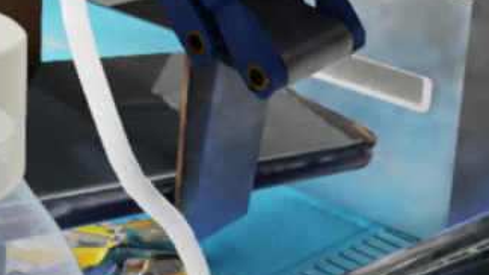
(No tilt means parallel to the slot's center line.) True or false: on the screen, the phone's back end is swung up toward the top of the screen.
True

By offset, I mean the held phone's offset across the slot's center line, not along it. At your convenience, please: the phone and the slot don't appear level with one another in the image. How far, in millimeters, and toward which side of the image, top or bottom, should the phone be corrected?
Toward the top, 9.3 mm

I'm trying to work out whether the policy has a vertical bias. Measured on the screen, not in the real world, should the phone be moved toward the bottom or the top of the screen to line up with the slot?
Top

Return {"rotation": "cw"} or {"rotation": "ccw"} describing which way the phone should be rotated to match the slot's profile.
{"rotation": "ccw"}

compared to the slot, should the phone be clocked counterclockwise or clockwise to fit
counterclockwise

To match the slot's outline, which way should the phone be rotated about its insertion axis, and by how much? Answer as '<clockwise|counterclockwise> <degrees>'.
counterclockwise 8

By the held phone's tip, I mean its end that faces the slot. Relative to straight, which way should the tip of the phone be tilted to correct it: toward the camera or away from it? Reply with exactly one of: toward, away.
toward

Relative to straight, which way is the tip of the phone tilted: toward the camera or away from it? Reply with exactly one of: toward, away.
away
